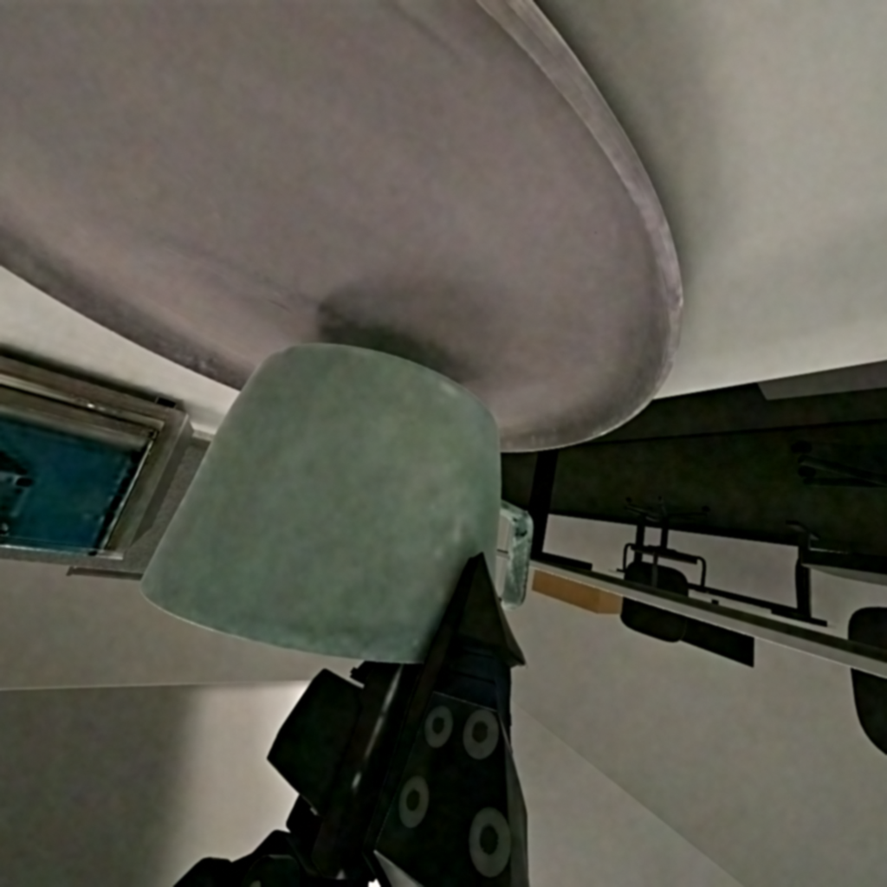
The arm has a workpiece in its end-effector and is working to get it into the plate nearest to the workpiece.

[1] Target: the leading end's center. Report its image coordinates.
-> (384, 408)
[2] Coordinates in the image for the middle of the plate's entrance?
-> (328, 363)
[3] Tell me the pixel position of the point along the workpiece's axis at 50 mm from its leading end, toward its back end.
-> (355, 511)
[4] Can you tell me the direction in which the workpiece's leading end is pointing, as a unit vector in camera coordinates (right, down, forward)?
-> [0.20, -0.93, 0.31]
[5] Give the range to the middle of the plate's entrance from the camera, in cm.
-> 17.1 cm
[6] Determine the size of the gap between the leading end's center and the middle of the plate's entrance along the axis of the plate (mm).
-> 12 mm
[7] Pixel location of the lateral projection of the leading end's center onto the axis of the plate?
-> (320, 387)
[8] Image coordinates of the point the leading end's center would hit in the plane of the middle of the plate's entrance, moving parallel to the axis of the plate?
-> (391, 384)
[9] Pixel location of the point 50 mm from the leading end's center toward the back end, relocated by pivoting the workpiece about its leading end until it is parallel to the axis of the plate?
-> (354, 511)
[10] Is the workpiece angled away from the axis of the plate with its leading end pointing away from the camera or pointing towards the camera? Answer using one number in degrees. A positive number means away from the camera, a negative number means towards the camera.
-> 5
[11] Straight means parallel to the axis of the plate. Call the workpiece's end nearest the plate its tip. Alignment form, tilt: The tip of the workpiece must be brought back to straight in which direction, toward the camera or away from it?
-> The tip must be brought back 5° toward the camera.
